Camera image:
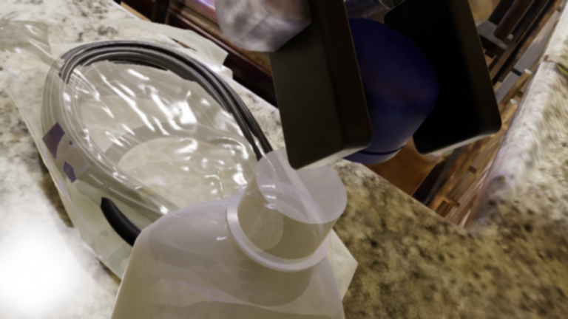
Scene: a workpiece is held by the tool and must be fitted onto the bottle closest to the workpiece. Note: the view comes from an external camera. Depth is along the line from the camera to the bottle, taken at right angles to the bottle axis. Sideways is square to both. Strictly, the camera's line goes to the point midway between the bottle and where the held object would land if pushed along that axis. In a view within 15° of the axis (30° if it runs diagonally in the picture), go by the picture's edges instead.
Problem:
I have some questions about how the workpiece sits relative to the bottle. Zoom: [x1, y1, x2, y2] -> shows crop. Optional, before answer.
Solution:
[220, 0, 500, 280]
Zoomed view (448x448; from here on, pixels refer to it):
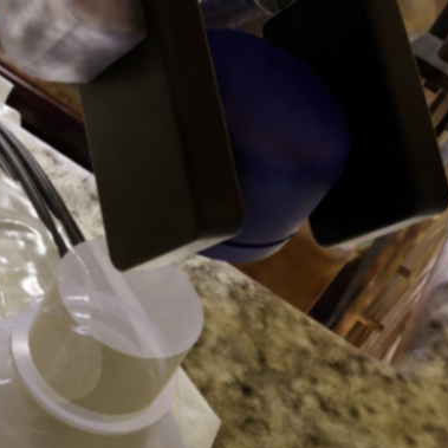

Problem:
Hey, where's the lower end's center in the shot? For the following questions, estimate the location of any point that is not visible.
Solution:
[202, 182]

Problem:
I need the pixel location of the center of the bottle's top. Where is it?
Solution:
[131, 294]

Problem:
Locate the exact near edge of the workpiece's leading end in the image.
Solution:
[169, 242]

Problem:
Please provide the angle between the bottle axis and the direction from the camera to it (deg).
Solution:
48°

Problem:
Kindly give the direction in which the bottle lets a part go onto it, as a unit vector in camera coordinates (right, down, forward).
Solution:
[-0.33, 0.68, 0.66]

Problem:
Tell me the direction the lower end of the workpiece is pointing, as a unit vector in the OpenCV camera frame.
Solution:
[-0.36, 0.62, 0.69]

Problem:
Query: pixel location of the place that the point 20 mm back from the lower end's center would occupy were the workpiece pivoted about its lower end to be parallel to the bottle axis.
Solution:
[259, 76]

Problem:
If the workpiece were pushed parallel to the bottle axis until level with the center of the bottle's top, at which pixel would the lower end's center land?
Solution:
[142, 292]

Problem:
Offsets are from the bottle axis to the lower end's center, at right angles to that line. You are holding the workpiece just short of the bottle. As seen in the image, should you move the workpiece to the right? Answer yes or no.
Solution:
No

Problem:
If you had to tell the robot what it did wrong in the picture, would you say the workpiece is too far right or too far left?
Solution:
I'd say it's too far right.

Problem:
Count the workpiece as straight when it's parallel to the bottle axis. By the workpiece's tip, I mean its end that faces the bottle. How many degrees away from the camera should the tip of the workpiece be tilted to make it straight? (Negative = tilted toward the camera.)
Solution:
-3°

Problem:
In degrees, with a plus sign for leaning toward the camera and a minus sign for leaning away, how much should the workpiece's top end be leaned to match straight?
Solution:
-3°
